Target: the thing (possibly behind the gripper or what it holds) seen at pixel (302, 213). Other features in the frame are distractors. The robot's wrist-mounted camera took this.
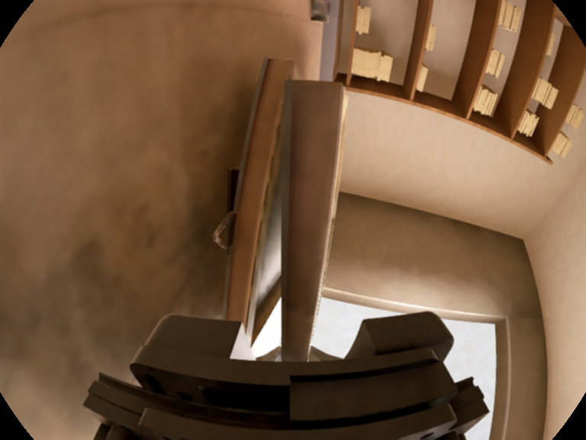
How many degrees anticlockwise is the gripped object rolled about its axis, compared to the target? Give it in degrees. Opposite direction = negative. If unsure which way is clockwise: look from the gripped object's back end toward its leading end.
21
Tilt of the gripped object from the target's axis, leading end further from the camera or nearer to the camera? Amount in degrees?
0°
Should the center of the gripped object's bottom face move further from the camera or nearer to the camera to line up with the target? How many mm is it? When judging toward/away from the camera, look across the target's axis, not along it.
Unclear from this view: somewhere between 2.0 mm nearer and 24.0 mm further. I'd look again from closer, or from another side.
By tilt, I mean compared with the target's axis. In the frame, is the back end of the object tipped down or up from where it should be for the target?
up
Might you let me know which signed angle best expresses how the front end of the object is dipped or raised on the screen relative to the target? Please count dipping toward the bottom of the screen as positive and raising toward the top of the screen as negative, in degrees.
+4°
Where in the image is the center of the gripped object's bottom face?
x=318, y=207
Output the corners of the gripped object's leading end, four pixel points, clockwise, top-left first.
x=284, y=79, x=336, y=94, x=323, y=228, x=281, y=388
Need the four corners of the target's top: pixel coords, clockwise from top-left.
x=293, y=56, x=327, y=144, x=304, y=260, x=241, y=374
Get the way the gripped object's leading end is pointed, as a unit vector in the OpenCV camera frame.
[-0.97, -0.14, 0.18]
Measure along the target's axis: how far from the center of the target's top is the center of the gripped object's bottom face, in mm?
14.2 mm
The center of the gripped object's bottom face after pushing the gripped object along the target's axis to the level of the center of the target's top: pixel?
x=301, y=204
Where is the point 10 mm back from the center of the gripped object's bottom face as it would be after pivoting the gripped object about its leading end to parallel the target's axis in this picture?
x=330, y=210
